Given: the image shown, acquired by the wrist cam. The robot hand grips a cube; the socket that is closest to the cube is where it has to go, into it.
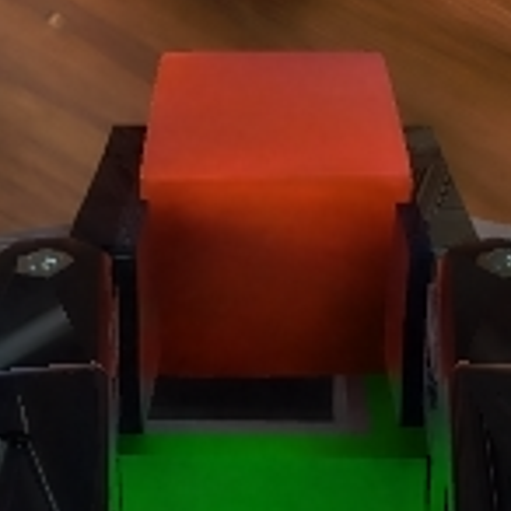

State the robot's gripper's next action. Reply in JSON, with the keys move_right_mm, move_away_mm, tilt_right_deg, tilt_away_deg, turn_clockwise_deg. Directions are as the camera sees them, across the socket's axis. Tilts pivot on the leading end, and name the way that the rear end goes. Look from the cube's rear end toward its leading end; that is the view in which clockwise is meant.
{"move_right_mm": -6.3, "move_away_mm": -6.9, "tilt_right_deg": 1, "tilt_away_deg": 14, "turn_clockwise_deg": 2}
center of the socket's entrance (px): (221, 351)
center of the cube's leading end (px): (271, 295)
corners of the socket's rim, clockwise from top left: (121, 295), (336, 298), (349, 422), (77, 418)
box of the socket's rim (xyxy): [77, 295, 349, 422]
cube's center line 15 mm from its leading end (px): (272, 199)
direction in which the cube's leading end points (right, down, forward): [-0.01, 0.89, 0.46]
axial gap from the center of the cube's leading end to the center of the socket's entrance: 4.4 mm
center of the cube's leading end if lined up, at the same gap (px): (221, 319)
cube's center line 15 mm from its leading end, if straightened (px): (272, 186)
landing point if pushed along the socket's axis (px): (271, 326)
